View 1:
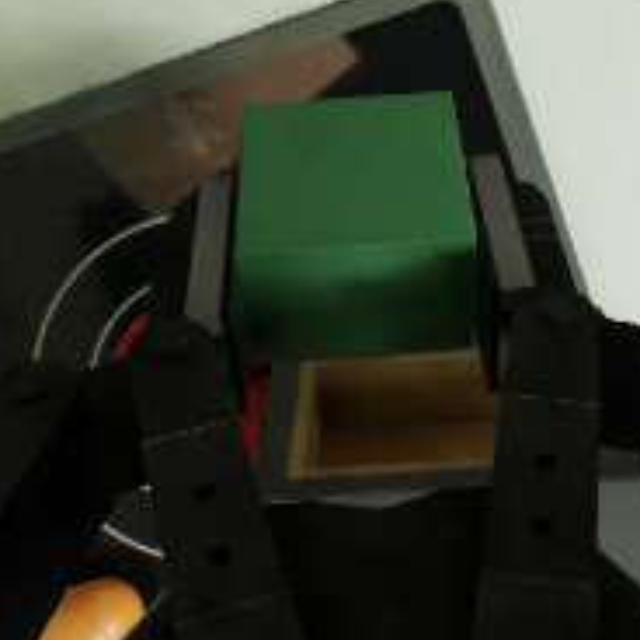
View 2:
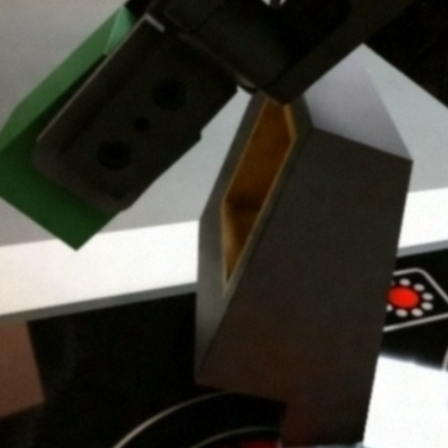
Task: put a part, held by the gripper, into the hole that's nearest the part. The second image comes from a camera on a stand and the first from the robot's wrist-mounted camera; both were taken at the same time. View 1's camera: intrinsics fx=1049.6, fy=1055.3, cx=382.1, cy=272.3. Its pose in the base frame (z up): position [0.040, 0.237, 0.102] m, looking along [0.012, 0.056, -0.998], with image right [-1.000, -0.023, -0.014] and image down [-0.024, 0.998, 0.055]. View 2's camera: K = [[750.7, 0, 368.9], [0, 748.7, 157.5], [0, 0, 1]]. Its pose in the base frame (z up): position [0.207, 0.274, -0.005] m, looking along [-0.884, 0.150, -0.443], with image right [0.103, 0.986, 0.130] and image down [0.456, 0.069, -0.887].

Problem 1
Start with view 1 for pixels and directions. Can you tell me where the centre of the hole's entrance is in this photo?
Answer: (413, 406)
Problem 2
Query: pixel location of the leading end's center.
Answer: (359, 275)
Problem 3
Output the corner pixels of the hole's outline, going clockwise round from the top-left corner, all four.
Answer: (314, 366), (504, 355), (533, 455), (303, 469)
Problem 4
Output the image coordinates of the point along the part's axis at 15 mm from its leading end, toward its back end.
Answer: (354, 215)
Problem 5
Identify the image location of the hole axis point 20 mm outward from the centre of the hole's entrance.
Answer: (408, 310)
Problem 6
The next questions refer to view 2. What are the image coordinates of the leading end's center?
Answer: (144, 158)
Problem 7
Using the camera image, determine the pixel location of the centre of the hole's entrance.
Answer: (253, 175)
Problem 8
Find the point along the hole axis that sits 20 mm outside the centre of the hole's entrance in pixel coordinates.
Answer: (177, 152)
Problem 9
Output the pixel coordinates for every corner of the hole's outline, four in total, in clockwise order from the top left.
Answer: (277, 78), (290, 142), (226, 284), (224, 201)
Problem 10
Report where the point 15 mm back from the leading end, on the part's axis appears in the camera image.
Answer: (93, 117)
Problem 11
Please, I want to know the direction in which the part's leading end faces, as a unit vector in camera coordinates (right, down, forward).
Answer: [0.63, 0.63, 0.45]
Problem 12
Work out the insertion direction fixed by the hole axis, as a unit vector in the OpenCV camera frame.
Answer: [0.89, 0.30, 0.34]
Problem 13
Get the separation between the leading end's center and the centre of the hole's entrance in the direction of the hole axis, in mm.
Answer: 28
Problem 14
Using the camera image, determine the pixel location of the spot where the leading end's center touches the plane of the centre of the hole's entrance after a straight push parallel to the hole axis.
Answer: (255, 192)
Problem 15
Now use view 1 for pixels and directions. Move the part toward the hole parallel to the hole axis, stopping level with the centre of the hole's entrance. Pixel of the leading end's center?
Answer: (368, 409)
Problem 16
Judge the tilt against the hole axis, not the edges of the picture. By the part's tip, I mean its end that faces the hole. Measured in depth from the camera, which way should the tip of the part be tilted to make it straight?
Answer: Toward the camera
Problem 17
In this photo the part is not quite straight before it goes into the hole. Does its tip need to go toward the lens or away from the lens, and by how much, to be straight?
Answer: Toward the lens, 25°
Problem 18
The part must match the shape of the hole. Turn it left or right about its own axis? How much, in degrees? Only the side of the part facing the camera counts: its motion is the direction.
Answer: 1° left
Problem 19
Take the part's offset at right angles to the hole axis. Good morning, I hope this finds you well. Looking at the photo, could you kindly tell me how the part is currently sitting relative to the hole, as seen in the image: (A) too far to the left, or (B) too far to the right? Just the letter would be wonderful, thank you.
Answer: A
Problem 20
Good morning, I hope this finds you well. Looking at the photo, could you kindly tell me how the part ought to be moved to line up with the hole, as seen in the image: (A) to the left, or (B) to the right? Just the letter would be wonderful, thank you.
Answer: B
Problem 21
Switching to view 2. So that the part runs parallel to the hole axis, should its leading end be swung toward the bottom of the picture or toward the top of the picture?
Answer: Up
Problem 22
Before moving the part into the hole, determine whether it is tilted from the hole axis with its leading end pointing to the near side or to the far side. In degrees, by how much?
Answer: 11° to the far side
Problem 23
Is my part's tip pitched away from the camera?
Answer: Yes.
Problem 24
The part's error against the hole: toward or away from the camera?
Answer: Toward
